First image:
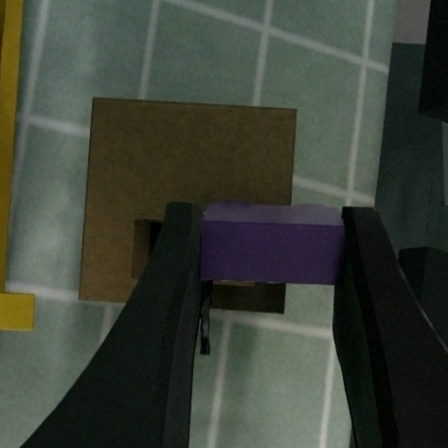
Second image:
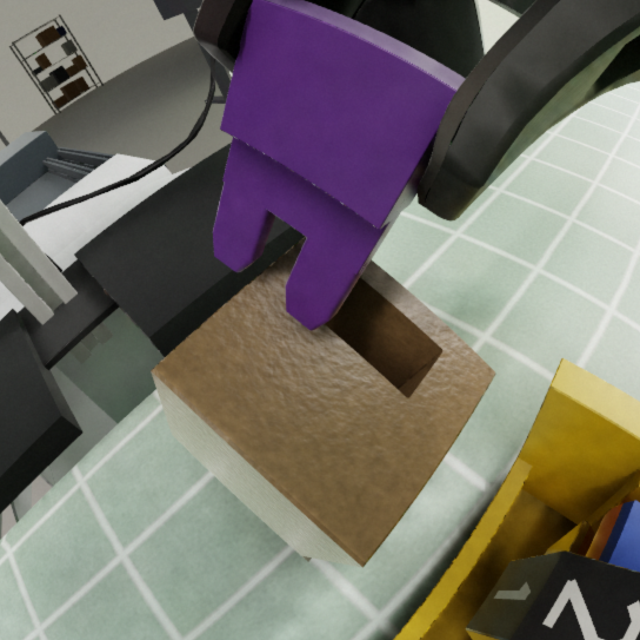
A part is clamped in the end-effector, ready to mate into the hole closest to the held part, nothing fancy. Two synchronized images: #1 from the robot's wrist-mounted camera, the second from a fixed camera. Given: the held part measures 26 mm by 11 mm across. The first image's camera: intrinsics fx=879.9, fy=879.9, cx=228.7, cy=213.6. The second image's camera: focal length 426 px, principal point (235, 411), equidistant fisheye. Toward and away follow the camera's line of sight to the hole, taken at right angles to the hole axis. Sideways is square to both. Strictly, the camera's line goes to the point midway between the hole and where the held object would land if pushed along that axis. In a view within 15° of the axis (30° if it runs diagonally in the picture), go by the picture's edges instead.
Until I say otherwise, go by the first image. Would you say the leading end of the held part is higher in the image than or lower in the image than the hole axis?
higher
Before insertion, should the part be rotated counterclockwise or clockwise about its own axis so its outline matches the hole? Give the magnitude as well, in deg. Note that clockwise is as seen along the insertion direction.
clockwise, 1 degree
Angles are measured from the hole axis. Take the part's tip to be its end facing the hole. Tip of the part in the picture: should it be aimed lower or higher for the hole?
lower
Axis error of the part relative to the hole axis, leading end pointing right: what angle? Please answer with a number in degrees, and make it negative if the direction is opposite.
0
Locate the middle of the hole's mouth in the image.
(194, 252)
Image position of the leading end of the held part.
(272, 209)
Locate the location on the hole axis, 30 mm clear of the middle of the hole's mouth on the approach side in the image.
(182, 253)
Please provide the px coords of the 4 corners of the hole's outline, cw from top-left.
(135, 218), (258, 226), (254, 286), (130, 278)
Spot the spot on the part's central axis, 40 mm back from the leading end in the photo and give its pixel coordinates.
(272, 245)
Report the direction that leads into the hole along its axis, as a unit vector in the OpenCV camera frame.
[0.04, 0.04, 1.00]
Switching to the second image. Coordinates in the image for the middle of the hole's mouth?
(370, 322)
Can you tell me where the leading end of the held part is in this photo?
(265, 288)
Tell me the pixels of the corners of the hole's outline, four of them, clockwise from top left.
(289, 295), (333, 255), (443, 350), (408, 399)
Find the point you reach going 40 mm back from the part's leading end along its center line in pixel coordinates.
(349, 81)
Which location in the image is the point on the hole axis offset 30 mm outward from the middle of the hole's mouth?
(442, 220)
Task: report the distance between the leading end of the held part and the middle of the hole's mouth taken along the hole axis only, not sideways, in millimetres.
3.1 mm
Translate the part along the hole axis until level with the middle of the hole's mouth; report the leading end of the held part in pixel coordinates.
(263, 297)
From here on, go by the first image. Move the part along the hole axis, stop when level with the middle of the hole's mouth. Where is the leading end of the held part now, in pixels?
(272, 210)
